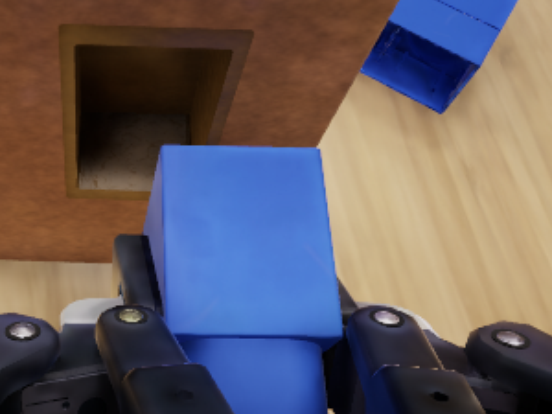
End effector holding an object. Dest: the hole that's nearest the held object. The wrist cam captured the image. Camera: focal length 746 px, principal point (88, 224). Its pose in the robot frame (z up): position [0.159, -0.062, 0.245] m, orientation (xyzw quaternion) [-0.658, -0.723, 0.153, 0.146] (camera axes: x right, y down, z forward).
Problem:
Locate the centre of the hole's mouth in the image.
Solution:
(142, 130)
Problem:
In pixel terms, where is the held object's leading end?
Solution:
(213, 212)
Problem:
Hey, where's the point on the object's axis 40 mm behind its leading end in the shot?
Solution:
(224, 385)
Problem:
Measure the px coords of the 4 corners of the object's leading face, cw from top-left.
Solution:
(161, 143), (321, 147), (251, 261), (136, 259)
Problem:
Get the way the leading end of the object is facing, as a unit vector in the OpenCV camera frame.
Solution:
[0.01, -0.92, 0.40]
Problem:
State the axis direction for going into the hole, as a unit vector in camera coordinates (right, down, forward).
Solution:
[0.03, -0.91, 0.41]
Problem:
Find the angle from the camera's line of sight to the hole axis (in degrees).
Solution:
58.3 deg
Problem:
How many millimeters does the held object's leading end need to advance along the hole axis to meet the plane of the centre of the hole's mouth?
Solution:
20.7 mm
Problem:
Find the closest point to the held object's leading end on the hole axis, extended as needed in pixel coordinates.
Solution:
(142, 207)
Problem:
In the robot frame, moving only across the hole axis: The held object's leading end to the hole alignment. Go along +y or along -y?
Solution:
-y
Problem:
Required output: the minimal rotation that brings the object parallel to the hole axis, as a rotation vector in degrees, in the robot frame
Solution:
[0, -1, -1]
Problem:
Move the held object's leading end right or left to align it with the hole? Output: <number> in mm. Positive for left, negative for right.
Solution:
+16.5
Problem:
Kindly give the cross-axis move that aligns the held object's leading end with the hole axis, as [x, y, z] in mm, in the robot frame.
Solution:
[0.9, -16.8, 1.6]
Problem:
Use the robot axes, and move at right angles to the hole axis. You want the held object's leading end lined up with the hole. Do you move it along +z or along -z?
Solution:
+z
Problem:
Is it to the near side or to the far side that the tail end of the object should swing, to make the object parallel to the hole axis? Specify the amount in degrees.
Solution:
near side, 1.0 deg
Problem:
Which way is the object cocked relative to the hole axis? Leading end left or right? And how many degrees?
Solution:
left, 1.1 deg
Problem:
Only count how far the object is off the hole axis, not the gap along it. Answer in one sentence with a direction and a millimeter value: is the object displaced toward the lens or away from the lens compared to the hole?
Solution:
It is displaced 3.7 mm away from the lens.
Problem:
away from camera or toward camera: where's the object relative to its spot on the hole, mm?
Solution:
away from camera, 3.7 mm
